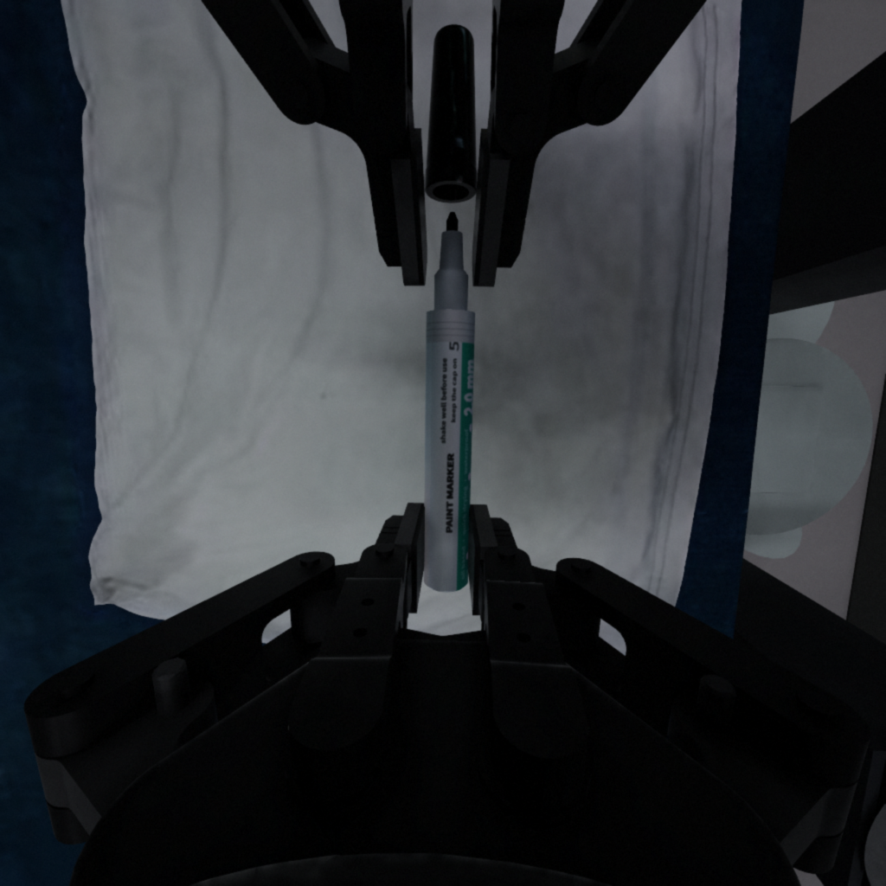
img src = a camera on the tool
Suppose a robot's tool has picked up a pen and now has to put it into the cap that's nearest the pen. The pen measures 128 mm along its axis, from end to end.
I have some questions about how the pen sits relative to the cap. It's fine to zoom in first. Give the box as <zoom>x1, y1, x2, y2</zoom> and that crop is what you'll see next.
<zoom>360, 130, 530, 300</zoom>
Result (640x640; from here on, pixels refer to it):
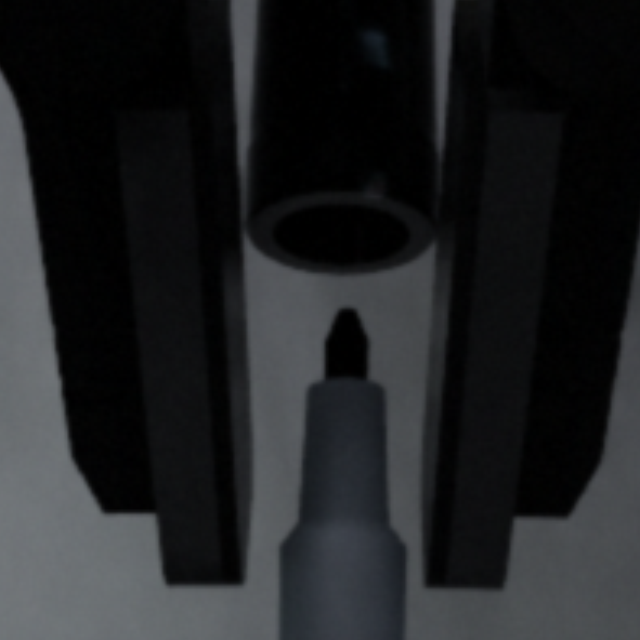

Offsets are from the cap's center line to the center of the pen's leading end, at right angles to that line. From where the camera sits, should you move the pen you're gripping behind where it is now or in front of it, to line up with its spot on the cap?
In front

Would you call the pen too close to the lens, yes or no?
No

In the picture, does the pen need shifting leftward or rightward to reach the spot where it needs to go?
It needs shifting leftward.

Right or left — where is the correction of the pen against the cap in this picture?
Left
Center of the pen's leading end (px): (347, 310)
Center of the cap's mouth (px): (341, 235)
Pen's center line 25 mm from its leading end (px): (342, 612)
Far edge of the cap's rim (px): (340, 265)
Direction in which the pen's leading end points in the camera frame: [0.02, -0.99, -0.15]
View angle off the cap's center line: 67°
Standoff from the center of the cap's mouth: 5.3 mm
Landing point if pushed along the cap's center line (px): (348, 244)
